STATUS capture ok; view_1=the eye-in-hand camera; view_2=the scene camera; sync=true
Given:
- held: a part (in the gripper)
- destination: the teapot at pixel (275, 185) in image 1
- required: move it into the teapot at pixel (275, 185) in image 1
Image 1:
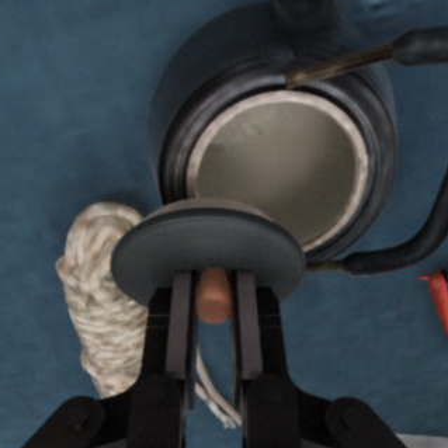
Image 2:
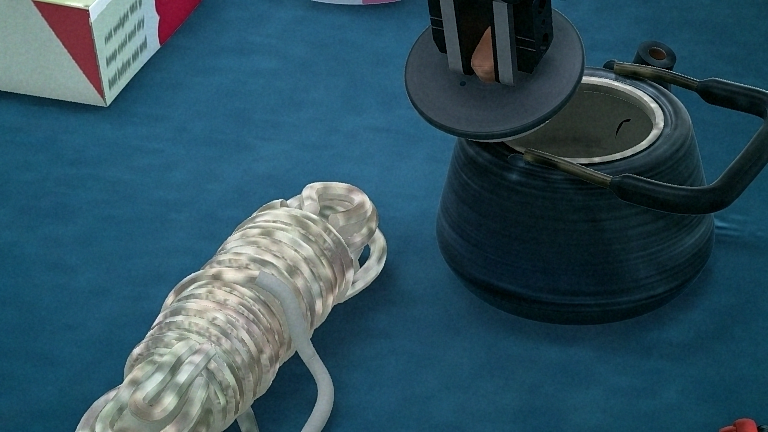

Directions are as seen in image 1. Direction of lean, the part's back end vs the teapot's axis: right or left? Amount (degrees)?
Left, 3°

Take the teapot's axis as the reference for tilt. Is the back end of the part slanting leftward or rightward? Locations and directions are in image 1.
It slants leftward.

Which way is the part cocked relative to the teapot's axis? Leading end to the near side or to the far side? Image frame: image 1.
Near side

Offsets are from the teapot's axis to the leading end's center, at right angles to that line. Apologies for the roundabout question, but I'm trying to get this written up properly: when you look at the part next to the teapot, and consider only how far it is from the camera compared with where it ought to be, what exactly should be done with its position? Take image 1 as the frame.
Move it closer to the camera

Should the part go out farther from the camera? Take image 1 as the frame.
No
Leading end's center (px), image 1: (207, 245)
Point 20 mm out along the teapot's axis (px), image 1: (282, 215)
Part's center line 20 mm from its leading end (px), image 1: (207, 298)
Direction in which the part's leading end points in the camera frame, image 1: [0.01, -0.88, 0.47]
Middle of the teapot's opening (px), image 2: (576, 117)
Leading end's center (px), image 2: (499, 88)
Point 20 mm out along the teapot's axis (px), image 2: (578, 66)
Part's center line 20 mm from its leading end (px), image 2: (490, 49)
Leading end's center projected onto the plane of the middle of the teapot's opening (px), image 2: (499, 122)
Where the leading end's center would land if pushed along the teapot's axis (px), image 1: (208, 224)

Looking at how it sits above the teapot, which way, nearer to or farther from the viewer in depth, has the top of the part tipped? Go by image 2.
Toward the viewer

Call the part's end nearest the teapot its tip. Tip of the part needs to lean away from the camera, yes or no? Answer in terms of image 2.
No

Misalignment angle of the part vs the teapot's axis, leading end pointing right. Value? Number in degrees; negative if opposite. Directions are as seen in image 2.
9

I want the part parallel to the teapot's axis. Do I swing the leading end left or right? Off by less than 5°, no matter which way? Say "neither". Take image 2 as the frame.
Left
